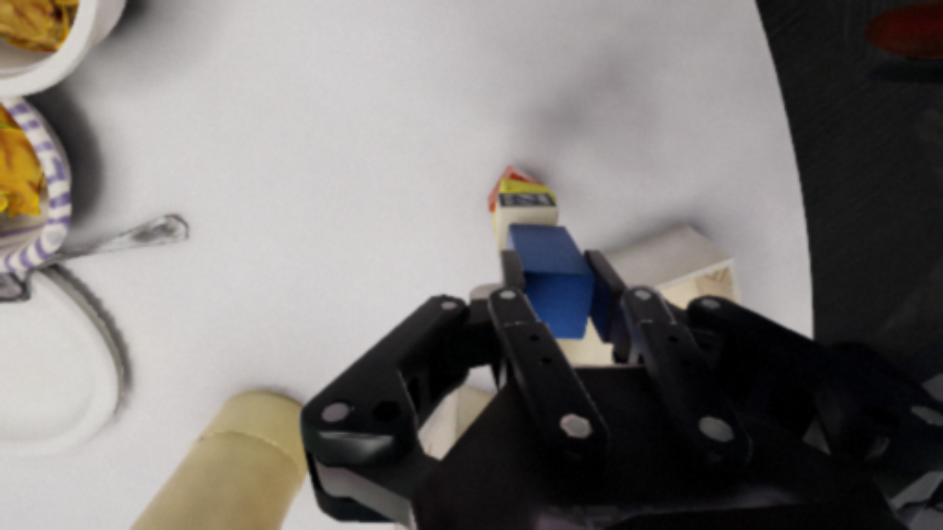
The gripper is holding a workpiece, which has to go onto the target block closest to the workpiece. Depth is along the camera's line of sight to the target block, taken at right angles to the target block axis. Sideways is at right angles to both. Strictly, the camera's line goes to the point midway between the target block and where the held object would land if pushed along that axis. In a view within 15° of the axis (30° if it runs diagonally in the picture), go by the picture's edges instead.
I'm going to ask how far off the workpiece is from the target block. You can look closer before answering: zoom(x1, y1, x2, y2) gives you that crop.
zoom(450, 170, 640, 360)
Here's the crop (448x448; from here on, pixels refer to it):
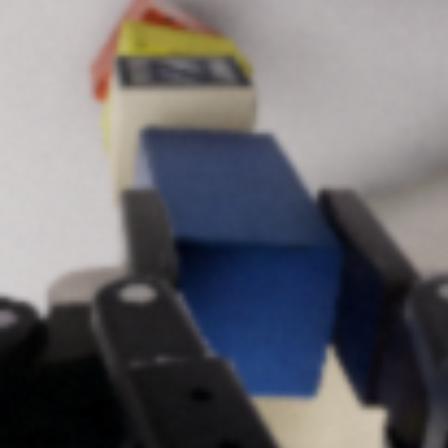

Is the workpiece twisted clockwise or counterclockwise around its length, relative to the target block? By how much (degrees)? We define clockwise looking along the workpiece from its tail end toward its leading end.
clockwise, 4°

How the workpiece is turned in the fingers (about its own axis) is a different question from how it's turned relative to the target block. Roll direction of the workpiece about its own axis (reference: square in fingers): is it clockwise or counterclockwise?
clockwise

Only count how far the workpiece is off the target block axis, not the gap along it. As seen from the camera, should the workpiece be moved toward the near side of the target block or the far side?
near

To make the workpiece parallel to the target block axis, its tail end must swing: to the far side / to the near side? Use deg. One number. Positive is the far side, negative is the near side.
0
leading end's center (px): (198, 191)
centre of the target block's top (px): (184, 153)
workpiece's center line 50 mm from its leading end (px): (237, 300)
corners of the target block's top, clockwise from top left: (118, 87), (259, 87), (247, 215), (114, 215)
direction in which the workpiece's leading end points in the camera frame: [0.01, -0.41, 0.91]
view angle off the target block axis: 21°
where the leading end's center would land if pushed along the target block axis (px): (198, 188)
